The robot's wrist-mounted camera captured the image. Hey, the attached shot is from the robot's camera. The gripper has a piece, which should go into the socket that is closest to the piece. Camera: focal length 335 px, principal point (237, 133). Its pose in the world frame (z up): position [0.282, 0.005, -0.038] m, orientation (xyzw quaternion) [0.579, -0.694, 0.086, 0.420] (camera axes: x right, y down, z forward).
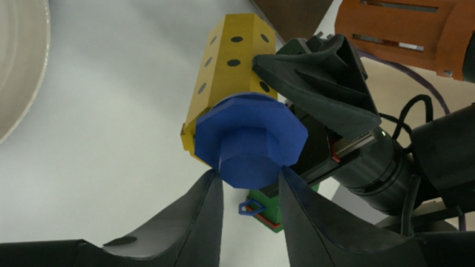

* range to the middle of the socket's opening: 16.7 cm
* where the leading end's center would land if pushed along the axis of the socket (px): (248, 116)
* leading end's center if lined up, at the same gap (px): (231, 147)
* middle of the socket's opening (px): (232, 142)

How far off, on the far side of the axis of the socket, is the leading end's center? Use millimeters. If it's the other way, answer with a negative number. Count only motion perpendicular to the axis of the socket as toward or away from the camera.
-18.3
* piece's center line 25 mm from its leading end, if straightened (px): (246, 161)

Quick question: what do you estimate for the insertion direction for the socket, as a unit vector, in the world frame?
[0.25, -0.70, -0.67]

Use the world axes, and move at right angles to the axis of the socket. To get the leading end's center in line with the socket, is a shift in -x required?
yes

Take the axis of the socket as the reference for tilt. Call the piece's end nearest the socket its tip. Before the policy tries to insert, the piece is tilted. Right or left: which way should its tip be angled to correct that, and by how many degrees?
Right, 4 degrees

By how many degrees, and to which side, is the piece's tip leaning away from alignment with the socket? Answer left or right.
4 degrees, left

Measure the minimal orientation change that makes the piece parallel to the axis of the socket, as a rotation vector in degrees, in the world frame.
[-3, 3, -4]

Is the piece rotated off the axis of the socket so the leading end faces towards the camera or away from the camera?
towards

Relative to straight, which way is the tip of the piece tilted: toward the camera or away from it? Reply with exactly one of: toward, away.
toward
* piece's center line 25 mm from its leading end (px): (249, 164)

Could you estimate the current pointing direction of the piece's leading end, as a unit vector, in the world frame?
[0.33, -0.64, -0.69]
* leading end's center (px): (248, 120)
